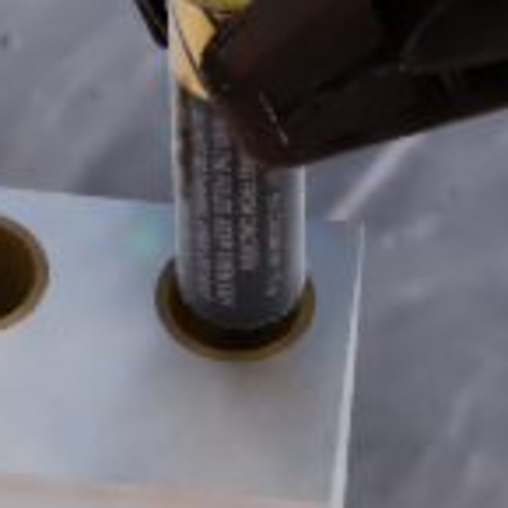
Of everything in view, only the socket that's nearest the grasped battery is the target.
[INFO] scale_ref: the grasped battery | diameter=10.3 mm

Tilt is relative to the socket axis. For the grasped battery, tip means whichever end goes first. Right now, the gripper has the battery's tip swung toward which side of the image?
Right
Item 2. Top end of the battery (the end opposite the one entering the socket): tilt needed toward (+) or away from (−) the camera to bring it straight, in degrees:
-2.7°
